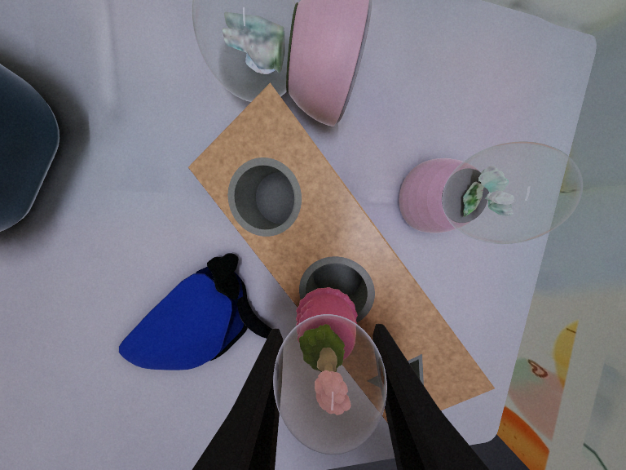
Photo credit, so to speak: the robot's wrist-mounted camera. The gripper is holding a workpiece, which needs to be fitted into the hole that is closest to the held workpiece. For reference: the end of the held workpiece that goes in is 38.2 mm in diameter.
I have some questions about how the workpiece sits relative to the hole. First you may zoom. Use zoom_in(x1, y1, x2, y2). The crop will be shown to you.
zoom_in(160, 180, 450, 470)
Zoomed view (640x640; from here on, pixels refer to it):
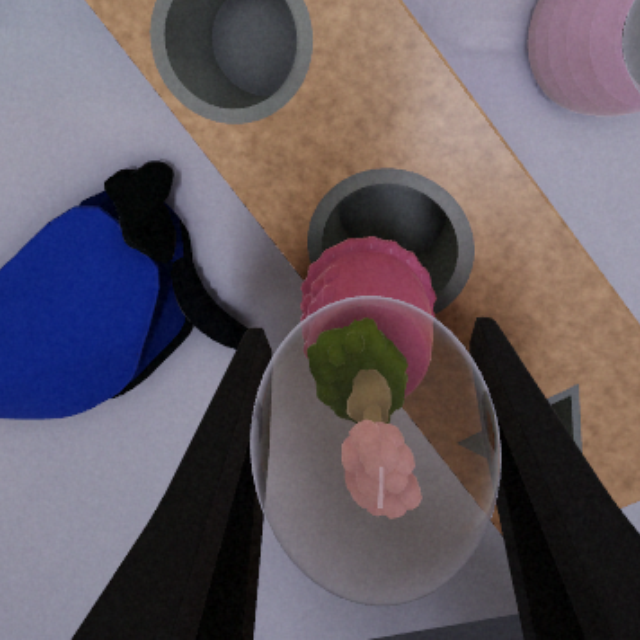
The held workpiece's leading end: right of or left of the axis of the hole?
Left
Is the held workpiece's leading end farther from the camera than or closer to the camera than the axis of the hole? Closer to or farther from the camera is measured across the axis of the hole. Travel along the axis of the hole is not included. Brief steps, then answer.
Leading end at (367, 296), hole at (388, 248)
Gap along the axis ≈ 4.1 mm
Pushed straight in, it lands at (368, 288)
Its miss has a component of 42.4 px farther from the camera
Scale that way ≈ 3.17 px/mm
Offset = 42.4 / 3.17 = 13.4 mm
Final answer: Farther
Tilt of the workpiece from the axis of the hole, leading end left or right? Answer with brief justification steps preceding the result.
Leading end at (367, 296)
50 mm back along its center line: (374, 460)
If it were straight, that would be at (342, 460)
The difference has a component of 31.3 px right
At about 5.89 px/mm, that's 31.3 / 5.89 = 5.3 mm
Its rear end leans asin(5.3 / 50) = 6° that way, so its leading end points left
Final answer: Left
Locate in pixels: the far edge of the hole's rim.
(381, 309)
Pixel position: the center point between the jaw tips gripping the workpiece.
(367, 335)
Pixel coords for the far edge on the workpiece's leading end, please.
(360, 354)
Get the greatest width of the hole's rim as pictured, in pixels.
137
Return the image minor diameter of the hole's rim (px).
125
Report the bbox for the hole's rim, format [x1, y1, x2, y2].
[322, 183, 457, 310]
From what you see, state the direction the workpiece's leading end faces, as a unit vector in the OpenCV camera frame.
[0.04, -0.17, 0.99]
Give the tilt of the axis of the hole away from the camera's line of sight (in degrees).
26
